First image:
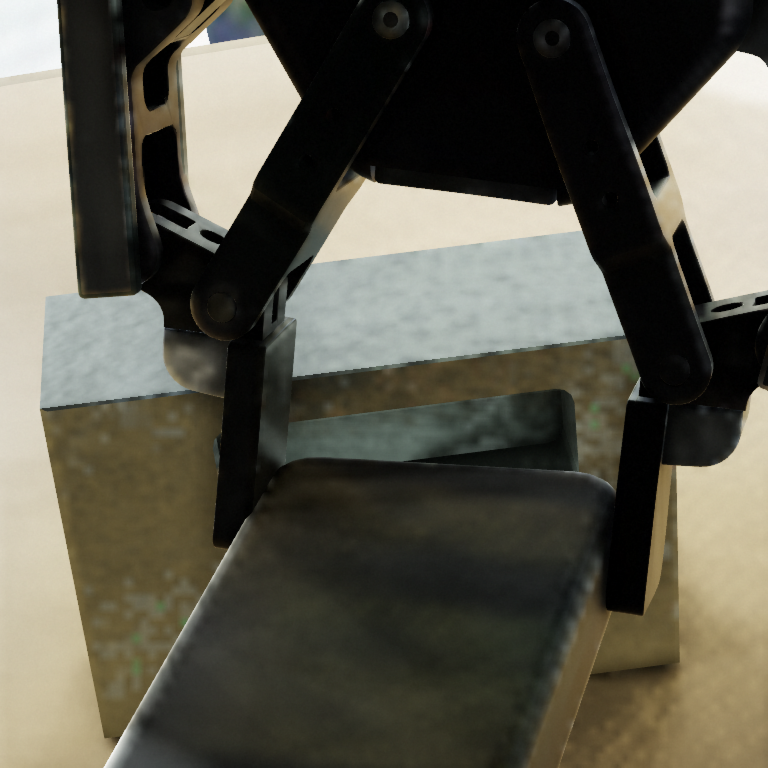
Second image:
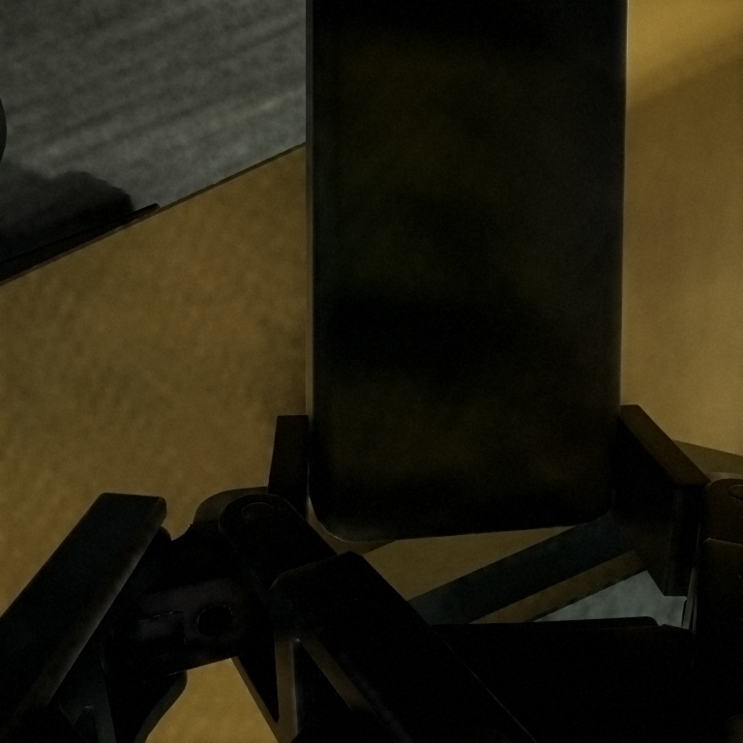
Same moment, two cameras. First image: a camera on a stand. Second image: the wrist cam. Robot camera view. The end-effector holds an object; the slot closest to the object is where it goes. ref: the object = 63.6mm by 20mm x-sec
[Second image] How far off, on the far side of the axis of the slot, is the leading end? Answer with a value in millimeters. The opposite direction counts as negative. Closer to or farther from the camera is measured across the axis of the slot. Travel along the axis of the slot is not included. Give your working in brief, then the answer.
The second image: leading end at [458, 523], slot at [520, 573]
The first image: leading end at [455, 507], slot at [398, 462]
Let g be the gap along the axis, d the offset away from the second image's camera, and s the offset to the right in the second image
s ≈ -8.6 mm
In the second image it looks 13.8 mm out along the axis: 0.93 g + 0.38 d + 0.01 s = 13.8
In the first image it looks 9.8 mm out along the axis: 0.56 g + 0.8 d - 0.22 s = 9.8
Solving: g = 15.3 mm, d = -0.8 mm
Answer: -0.8
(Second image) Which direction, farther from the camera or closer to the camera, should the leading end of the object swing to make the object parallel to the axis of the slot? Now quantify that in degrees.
2° closer
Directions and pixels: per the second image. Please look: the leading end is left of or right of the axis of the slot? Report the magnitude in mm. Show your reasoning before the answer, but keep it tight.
Leading end at [458, 523], slot at [520, 573]
Gap along the axis ≈ 15.3 mm
Pushed straight in, it lands at [482, 588]
Its miss has a component of 40.3 px left
Scale that way ≈ 4.68 px/mm
Offset = 40.3 / 4.68 = 8.6 mm
Answer: 8.6 mm left
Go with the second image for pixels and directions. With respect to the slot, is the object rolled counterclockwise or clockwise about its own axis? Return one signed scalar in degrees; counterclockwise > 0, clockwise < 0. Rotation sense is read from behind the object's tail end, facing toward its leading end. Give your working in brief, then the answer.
Across its leading end, its midline runs from [330, 531] to [579, 515]
Matched to the slot, that would run from [330, 532] to [578, 515]
So it's rolled about 1° clockwise
Answer: -1
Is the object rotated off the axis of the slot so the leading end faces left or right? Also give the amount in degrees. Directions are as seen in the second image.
20° left
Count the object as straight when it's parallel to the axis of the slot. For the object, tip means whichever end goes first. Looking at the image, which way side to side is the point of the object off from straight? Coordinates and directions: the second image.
Left
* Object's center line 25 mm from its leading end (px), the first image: [423, 579]
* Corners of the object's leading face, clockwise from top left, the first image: [306, 450], [604, 469], [606, 562], [314, 540]
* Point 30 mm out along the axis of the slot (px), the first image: [417, 557]
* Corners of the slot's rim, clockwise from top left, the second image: [367, 618], [632, 501], [687, 525], [385, 661]
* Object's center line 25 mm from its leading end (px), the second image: [458, 407]
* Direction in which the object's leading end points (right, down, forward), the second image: [0.01, 0.99, 0.15]
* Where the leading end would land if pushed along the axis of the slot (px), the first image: [445, 460]
